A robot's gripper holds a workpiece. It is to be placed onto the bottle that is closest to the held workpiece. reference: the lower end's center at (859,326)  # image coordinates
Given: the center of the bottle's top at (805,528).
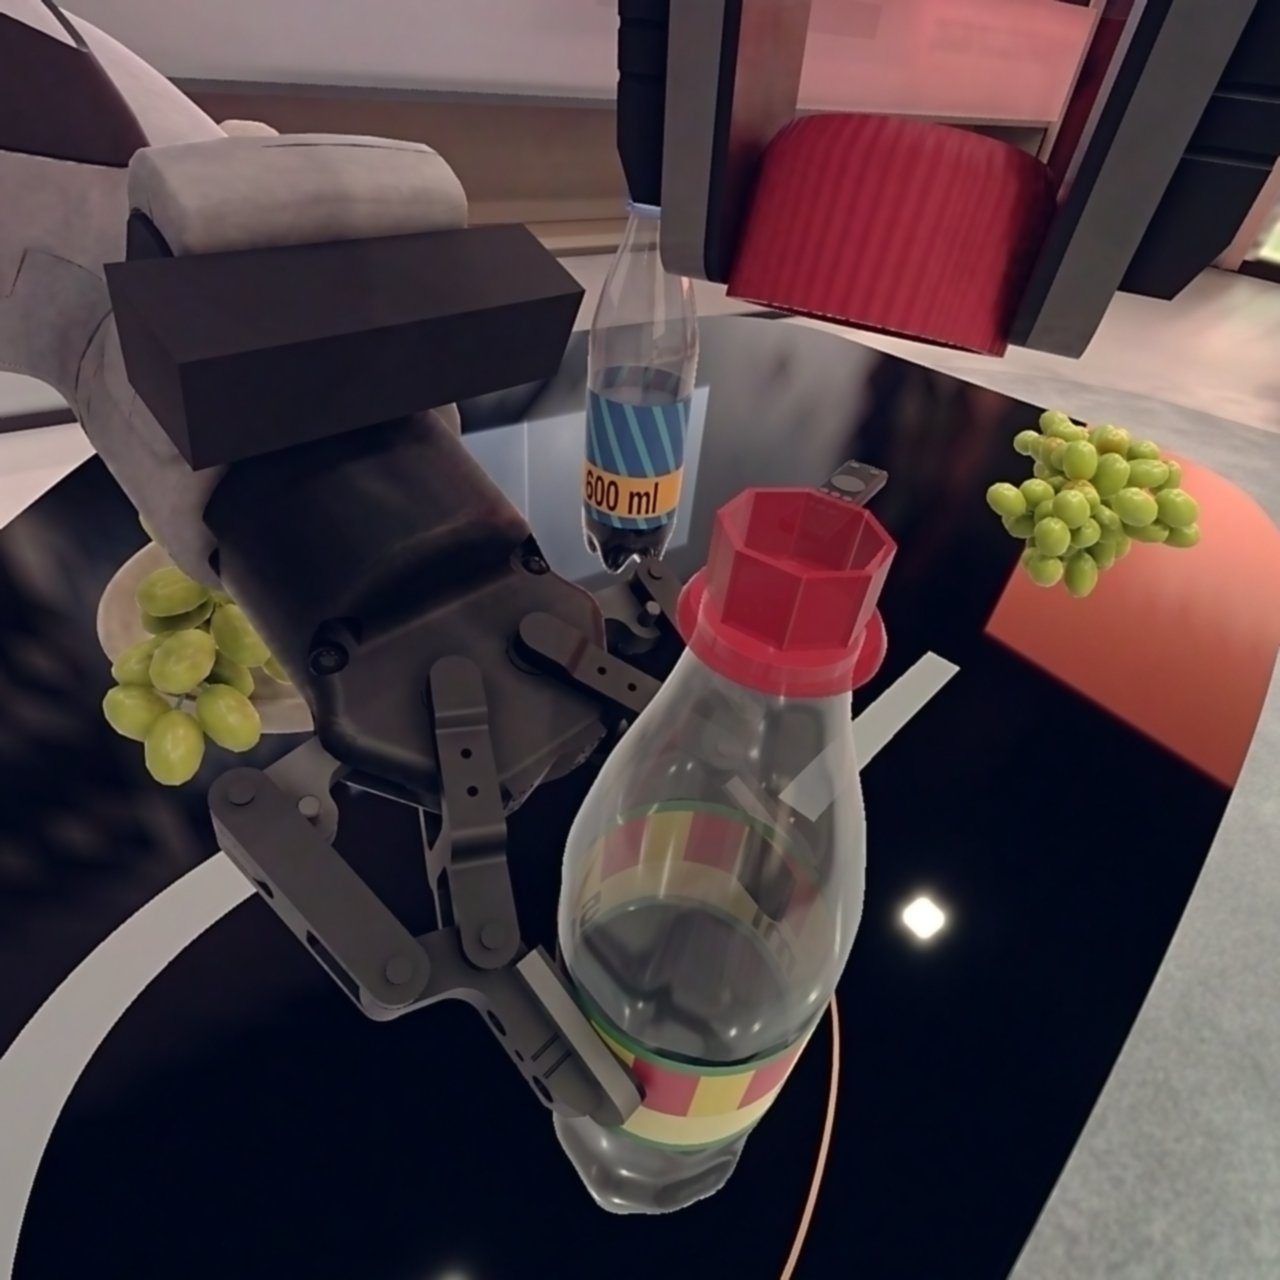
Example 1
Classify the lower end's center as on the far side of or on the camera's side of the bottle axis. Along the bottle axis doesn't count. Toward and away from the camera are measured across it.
Camera's side
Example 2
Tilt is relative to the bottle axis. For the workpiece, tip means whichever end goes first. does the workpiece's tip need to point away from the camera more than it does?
yes
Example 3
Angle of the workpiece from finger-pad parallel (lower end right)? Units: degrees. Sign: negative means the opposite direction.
0
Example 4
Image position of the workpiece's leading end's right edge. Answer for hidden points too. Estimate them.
(1001,358)
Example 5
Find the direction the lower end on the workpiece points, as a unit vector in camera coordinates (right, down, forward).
[-0.20, 0.89, 0.41]
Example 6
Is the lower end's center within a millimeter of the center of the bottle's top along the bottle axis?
No
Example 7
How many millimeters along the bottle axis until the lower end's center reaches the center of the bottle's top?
28.2 mm
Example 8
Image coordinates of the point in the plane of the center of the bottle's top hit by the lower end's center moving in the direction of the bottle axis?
(801,544)
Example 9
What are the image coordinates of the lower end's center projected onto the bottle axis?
(861,315)
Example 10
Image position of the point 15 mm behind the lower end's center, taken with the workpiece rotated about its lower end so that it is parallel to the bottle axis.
(902,166)
